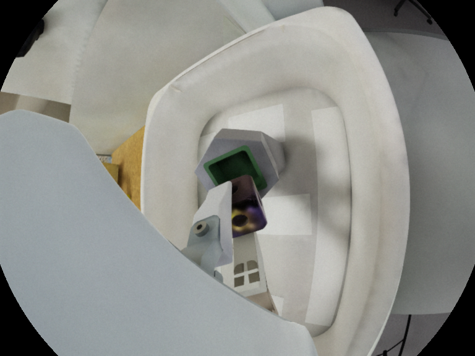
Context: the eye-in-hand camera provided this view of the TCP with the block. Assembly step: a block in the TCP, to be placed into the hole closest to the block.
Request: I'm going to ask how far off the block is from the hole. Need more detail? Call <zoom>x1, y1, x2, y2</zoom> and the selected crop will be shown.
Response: <zoom>170, 160, 300, 290</zoom>
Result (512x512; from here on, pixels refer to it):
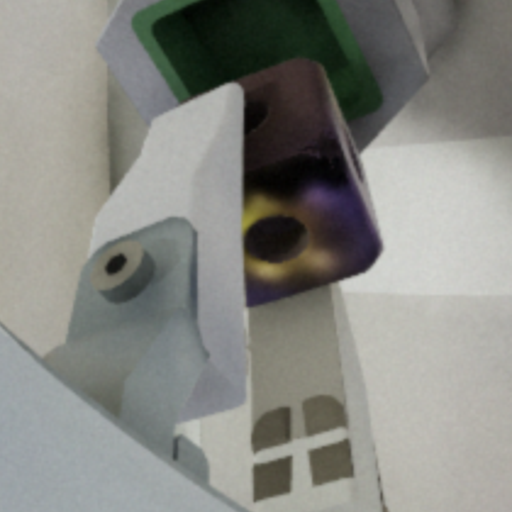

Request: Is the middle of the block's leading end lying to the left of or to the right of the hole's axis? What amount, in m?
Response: 0.0064 m right

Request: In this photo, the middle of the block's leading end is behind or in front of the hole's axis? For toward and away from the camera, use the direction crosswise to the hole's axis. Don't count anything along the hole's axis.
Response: Behind

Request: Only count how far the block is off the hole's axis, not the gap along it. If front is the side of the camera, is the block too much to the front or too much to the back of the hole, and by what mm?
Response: Too much to the back, 11.7 mm.

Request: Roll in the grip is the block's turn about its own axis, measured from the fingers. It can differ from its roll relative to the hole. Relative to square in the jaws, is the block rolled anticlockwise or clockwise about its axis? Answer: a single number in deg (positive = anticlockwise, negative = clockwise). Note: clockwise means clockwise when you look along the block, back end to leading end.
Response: -5

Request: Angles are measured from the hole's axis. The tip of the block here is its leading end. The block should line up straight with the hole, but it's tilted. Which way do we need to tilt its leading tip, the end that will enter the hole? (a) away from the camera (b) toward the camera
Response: b

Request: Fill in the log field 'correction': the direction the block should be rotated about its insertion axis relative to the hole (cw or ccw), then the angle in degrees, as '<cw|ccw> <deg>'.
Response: ccw 5

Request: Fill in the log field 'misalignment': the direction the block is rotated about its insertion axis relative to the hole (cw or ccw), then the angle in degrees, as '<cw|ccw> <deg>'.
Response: cw 5

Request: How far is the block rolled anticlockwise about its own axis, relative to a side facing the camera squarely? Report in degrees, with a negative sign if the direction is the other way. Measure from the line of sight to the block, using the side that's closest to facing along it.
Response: 18

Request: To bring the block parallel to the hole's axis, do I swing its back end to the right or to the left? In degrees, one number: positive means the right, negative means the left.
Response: -9

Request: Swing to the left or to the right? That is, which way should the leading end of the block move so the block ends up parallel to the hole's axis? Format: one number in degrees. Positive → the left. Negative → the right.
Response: -9

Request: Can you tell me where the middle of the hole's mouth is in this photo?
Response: (257, 62)

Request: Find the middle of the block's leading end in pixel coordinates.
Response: (269, 135)

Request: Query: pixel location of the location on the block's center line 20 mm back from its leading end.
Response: (273, 191)

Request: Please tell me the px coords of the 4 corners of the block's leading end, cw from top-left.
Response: (168, 101), (313, 47), (362, 164), (231, 210)

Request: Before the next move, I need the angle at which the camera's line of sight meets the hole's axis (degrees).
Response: 30

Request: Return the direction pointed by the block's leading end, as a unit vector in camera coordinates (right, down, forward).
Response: [-0.04, -0.49, 0.87]

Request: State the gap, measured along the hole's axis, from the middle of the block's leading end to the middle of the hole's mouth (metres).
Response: 0.0100

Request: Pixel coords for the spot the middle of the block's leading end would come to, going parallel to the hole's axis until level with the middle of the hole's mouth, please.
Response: (274, 111)
